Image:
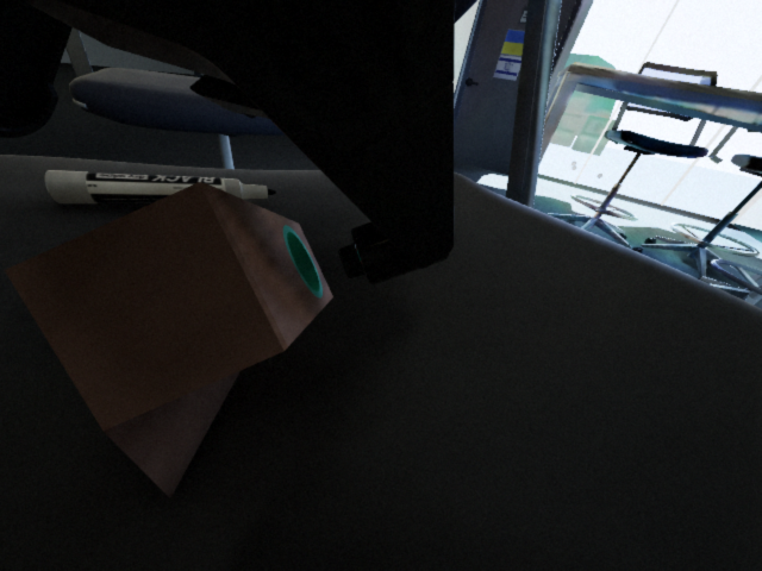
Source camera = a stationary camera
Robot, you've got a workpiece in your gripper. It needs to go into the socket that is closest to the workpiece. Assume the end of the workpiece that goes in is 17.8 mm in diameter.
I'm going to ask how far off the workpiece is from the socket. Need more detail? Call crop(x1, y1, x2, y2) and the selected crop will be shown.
crop(250, 180, 430, 360)
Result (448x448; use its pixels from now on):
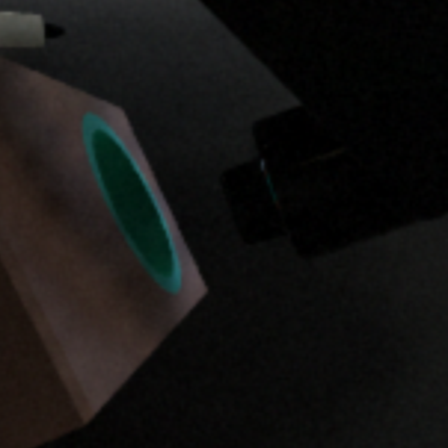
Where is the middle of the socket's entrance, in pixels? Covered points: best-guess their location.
(136, 204)
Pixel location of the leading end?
(233, 210)
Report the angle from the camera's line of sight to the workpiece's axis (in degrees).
86
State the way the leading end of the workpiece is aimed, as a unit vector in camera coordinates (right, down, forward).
[-0.94, 0.34, -0.02]
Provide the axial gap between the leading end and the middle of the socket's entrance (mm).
9
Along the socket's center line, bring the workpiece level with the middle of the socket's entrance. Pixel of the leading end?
(160, 242)
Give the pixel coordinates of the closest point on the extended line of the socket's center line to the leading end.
(212, 170)
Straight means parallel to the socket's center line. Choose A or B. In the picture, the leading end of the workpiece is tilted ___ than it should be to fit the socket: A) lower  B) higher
B
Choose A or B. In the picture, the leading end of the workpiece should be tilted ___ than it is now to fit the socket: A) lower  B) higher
A
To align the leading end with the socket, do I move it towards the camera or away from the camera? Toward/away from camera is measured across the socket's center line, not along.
Towards
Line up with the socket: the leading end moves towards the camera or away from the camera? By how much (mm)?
2 mm towards
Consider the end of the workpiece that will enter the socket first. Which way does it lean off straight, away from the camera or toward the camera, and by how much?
Toward the camera, 2°
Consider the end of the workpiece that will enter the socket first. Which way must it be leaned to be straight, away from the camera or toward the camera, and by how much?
Away from the camera, 2°
